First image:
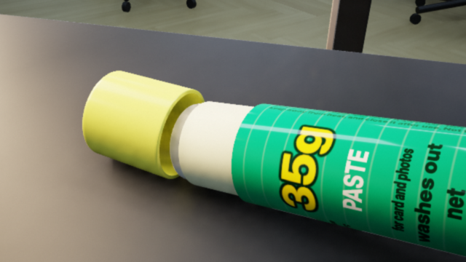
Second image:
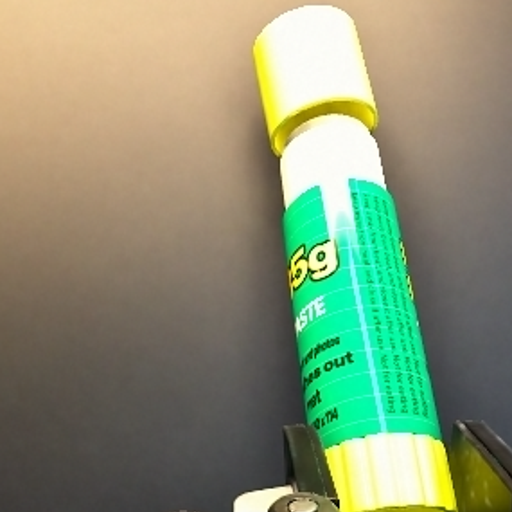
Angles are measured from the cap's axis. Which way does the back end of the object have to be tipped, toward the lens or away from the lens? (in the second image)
Away from the lens

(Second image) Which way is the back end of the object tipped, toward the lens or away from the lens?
Toward the lens

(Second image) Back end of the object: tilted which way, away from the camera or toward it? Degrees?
Toward the camera, 12°

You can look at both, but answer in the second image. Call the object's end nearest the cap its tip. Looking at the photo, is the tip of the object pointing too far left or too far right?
It's pointing too far right.

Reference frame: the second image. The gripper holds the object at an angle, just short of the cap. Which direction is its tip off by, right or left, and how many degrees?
Right, 3 degrees

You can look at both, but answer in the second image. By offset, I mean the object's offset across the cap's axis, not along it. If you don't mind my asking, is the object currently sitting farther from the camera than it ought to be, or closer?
farther

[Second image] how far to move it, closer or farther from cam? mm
closer, 1.5 mm

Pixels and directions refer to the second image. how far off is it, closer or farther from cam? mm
farther, 1.5 mm
